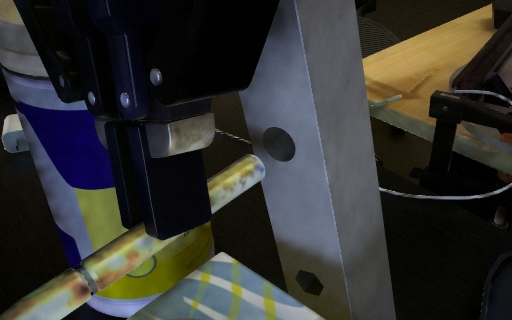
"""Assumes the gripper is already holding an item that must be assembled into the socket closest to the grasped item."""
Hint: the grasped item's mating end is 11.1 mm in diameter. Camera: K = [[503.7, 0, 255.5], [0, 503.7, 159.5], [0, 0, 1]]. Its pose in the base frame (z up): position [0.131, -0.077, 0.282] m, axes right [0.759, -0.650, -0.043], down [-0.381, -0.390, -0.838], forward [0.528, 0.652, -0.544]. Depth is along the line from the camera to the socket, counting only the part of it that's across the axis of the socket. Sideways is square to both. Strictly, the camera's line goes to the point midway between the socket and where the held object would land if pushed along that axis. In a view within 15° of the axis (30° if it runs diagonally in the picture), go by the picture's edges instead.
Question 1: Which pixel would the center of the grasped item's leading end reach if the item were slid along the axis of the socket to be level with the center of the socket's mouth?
[281, 143]
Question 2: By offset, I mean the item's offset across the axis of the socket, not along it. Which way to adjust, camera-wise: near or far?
Far.
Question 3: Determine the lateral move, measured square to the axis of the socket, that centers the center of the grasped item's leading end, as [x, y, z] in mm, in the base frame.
[-0.4, 1.4, -0.8]
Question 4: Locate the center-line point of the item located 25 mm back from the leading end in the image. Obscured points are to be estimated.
[207, 198]
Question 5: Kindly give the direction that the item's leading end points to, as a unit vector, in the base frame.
[0.99, 0.10, 0.04]
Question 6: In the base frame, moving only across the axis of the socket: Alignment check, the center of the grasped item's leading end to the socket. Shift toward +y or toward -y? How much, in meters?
+y, 0.0014 m
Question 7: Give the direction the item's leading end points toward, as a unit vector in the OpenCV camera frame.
[0.69, -0.45, 0.57]
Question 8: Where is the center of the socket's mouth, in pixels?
[278, 144]
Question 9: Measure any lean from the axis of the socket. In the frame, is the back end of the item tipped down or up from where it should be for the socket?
up
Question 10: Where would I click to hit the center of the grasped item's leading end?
[256, 165]
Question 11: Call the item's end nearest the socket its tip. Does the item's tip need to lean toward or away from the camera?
It needs to lean away from the camera.
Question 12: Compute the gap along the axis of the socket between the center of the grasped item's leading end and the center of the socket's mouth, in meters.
0.0186 m
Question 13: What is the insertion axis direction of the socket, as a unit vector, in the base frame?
[0.96, 0.27, 0.00]
